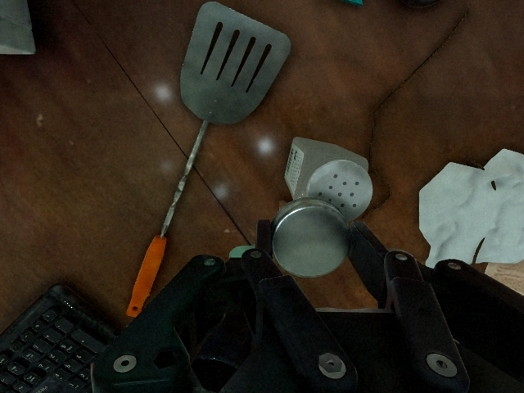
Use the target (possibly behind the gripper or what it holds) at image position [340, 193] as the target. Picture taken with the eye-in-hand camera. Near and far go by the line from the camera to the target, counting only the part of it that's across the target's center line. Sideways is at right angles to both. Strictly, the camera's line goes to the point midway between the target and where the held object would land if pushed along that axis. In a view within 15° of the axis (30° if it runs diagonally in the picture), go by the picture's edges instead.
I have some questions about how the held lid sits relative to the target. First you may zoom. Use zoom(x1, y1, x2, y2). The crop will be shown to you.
zoom(160, 100, 390, 330)
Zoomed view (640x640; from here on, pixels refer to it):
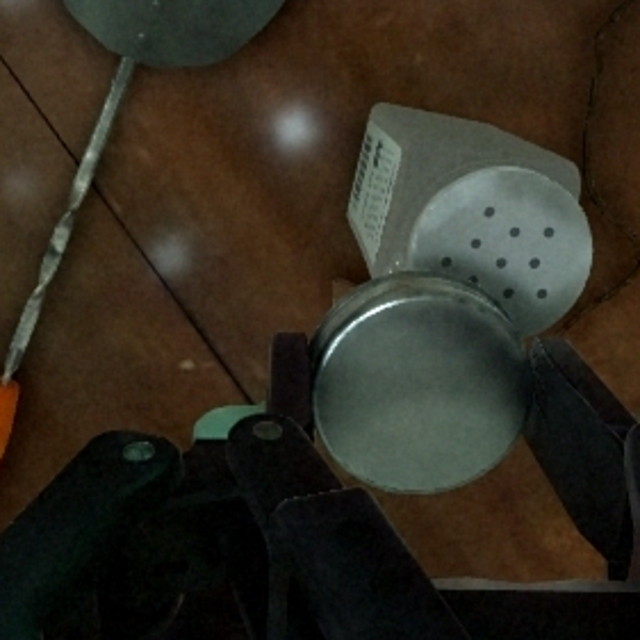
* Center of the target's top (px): [501, 260]
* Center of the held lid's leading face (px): [413, 373]
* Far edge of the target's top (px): [543, 333]
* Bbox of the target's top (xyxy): [410, 169, 592, 345]
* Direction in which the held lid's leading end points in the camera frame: [-0.01, -0.31, 0.95]
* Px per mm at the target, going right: 4.8
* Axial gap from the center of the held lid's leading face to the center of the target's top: 15 mm
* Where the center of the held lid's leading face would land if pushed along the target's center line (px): [403, 346]
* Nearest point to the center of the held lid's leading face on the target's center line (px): [521, 281]
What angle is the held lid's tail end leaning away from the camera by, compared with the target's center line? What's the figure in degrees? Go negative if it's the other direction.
1
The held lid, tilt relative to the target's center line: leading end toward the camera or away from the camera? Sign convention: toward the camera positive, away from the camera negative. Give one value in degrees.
1
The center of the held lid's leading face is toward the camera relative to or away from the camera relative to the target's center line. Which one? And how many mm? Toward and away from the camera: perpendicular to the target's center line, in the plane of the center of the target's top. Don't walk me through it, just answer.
6 mm away
